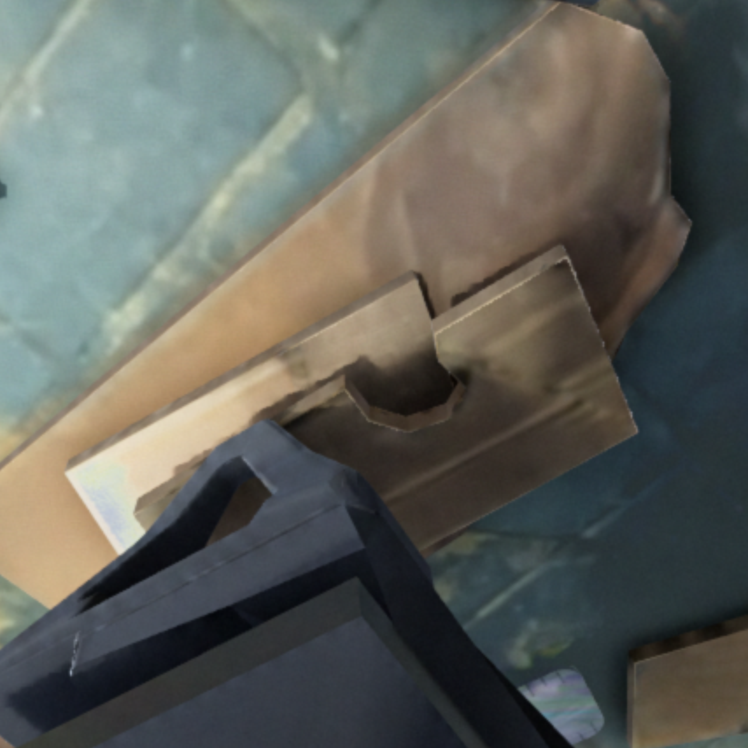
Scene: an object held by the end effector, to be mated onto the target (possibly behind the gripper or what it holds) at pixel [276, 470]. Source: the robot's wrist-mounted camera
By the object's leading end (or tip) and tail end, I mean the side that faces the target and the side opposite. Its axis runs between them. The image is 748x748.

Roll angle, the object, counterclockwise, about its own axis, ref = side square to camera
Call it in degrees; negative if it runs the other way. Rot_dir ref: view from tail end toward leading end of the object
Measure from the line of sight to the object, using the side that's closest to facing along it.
+17
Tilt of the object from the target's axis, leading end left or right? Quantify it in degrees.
Left, 1°
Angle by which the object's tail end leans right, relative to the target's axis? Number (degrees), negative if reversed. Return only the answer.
+1
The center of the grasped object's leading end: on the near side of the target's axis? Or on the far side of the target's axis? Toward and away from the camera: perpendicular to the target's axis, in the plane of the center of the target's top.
Near side
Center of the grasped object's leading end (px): (379, 460)
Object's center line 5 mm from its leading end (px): (382, 472)
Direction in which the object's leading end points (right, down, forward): [-0.09, -0.55, 0.83]
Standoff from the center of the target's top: 17.2 mm
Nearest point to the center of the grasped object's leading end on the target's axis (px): (278, 509)
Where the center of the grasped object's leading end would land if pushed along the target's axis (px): (370, 424)
